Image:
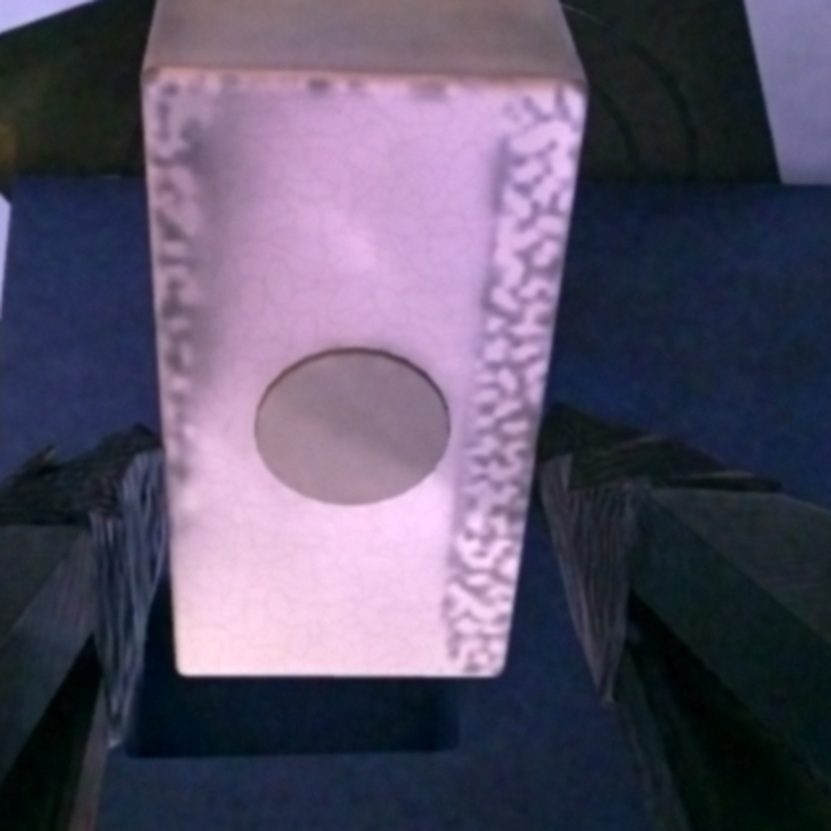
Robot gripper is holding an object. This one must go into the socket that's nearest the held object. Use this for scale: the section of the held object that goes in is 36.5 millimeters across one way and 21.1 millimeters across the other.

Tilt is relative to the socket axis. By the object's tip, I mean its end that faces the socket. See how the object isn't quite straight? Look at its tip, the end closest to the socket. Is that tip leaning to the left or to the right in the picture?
Right

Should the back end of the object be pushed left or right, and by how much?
Right, 2°

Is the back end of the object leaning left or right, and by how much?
Left, 2°

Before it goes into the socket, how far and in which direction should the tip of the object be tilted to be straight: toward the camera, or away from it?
22° away from the camera

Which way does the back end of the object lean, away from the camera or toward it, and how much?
Away from the camera, 22 degrees.

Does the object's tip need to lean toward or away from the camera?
It needs to lean away from the camera.

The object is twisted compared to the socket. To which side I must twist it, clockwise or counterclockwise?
Counterclockwise

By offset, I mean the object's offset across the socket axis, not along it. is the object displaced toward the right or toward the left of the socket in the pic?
toward the right

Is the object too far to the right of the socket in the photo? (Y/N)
Y

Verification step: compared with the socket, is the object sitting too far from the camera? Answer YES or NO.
NO

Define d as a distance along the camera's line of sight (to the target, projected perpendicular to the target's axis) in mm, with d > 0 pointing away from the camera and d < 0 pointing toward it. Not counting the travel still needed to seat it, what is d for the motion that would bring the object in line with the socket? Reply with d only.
1.3

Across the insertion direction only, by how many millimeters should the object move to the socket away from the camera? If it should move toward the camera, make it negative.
+1.3 mm
